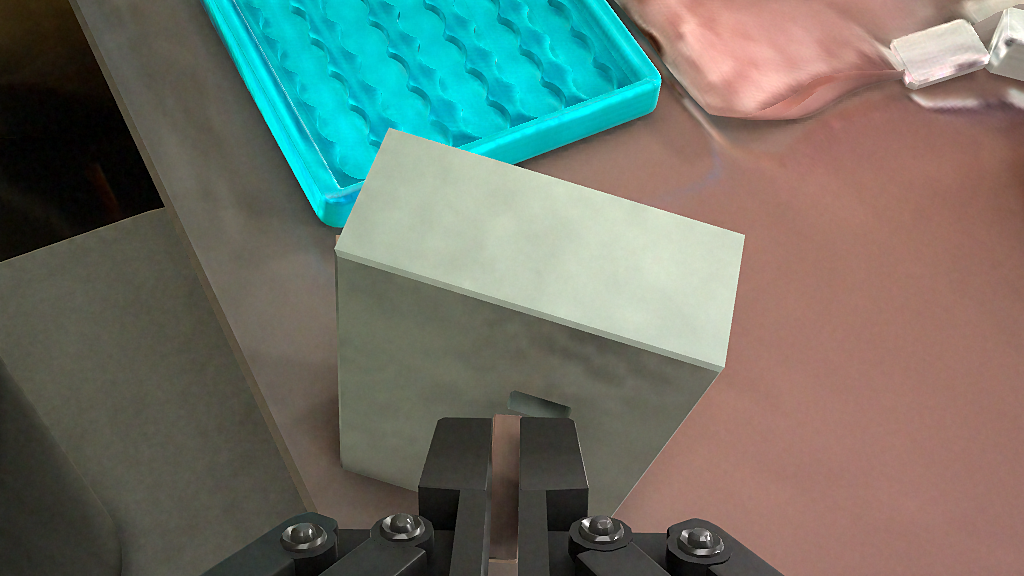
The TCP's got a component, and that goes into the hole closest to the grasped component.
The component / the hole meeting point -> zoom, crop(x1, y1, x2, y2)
crop(350, 316, 610, 576)
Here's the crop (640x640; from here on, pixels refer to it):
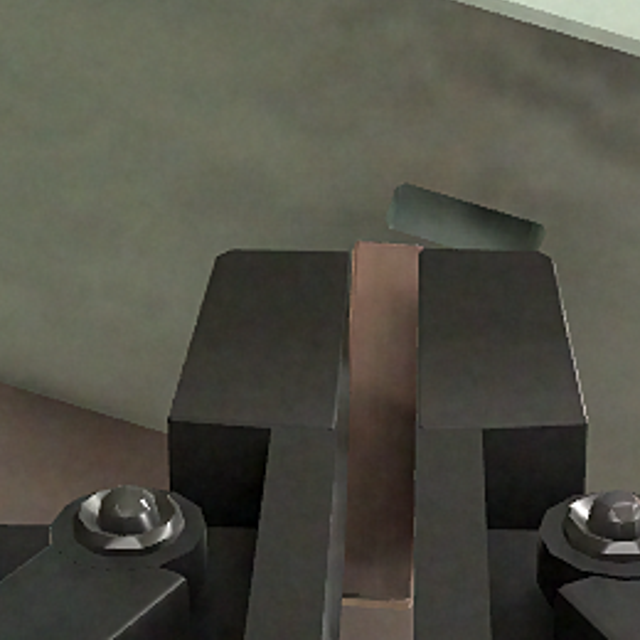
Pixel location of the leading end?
(388, 247)
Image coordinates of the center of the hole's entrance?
(464, 226)
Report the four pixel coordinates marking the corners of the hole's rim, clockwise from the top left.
(398, 180), (549, 226), (528, 270), (383, 226)
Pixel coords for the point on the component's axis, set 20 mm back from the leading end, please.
(374, 575)
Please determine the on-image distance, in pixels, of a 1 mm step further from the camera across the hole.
7.3
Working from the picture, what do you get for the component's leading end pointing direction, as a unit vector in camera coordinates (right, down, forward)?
[0.04, -0.81, 0.58]
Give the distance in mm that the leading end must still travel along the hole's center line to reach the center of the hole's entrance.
2.5 mm
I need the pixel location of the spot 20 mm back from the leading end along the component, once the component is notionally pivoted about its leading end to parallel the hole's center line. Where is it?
(295, 568)
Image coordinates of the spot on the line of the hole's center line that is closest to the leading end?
(454, 263)
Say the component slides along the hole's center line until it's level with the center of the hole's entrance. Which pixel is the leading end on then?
(399, 210)
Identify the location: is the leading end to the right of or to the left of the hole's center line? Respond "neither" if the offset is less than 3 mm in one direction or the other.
Left
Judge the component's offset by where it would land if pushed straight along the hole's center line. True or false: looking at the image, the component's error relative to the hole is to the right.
False
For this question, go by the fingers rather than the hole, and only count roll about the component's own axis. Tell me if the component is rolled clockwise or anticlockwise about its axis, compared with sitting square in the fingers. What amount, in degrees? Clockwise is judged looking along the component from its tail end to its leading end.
Clockwise, 5°
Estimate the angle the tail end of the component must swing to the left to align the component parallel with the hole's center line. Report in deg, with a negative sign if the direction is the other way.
+12
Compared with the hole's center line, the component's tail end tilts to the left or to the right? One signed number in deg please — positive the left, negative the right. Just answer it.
-12
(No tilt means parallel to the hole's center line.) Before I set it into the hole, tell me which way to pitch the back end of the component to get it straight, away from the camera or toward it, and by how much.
Away from the camera by 3°
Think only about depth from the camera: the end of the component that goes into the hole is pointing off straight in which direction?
Away from the camera
